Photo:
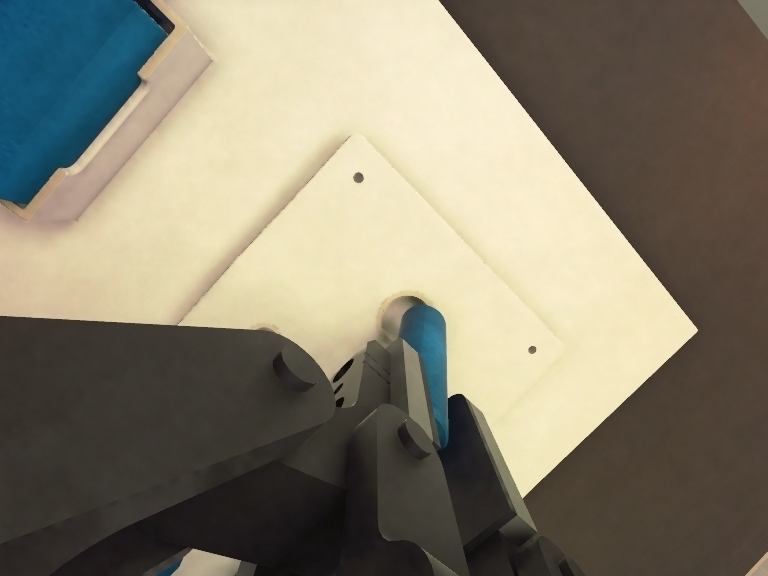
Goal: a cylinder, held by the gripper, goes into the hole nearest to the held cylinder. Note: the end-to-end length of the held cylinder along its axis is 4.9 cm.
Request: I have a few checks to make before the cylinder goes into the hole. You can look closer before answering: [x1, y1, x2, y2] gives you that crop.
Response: [340, 250, 490, 400]
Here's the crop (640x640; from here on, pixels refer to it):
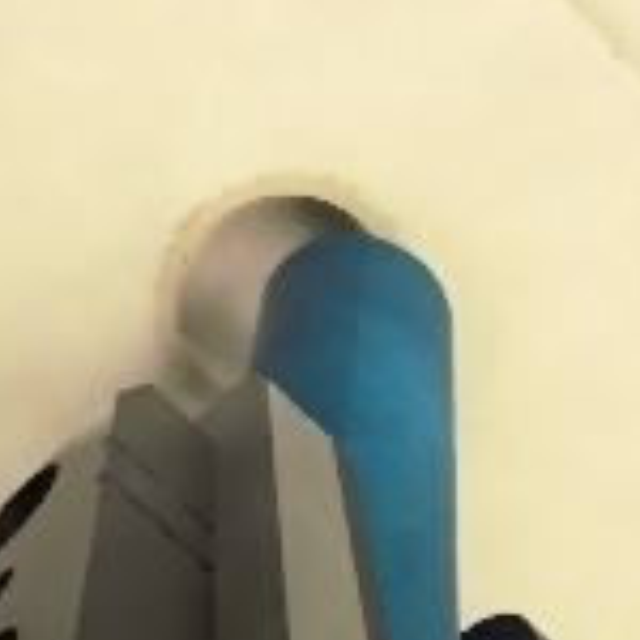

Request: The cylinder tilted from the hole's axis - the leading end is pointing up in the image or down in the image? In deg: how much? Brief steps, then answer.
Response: Leading end at [356, 319]
10 mm back along its center line: [349, 386]
If it were straight, that would be at [389, 363]
The difference has a component of 23.8 px down in the image
At about 12.75 px/mm, that's 23.8 / 12.75 = 1.9 mm
Its tail end leans asin(1.9 / 10) = 11° that way, so its leading end points up in the image
=> Up, 11°

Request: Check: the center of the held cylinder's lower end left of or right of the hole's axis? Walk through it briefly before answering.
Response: Leading end at [356, 319], hole at [283, 300]
Gap along the axis ≈ 4.9 mm
Pushed straight in, it lands at [341, 300]
Its miss has a component of 58.0 px right
Scale that way ≈ 11.85 px/mm
Offset = 58.0 / 11.85 = 4.9 mm
=> Right

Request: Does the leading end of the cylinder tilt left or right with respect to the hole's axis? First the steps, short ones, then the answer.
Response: Leading end at [356, 319]
10 mm back along its center line: [349, 386]
If it were straight, that would be at [389, 363]
The difference has a component of 37.3 px left
At about 13.2 px/mm, that's 37.3 / 13.2 = 2.8 mm
Its tail end leans asin(2.8 / 10) = 16° that way, so its leading end points right
=> Right

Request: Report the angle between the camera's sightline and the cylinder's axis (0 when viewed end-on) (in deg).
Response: 30°

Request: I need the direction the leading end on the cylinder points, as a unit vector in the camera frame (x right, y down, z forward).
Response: [0.15, -0.40, 0.90]

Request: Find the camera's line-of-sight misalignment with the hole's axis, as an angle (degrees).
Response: 22°

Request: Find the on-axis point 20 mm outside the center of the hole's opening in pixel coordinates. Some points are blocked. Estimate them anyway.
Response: [340, 389]
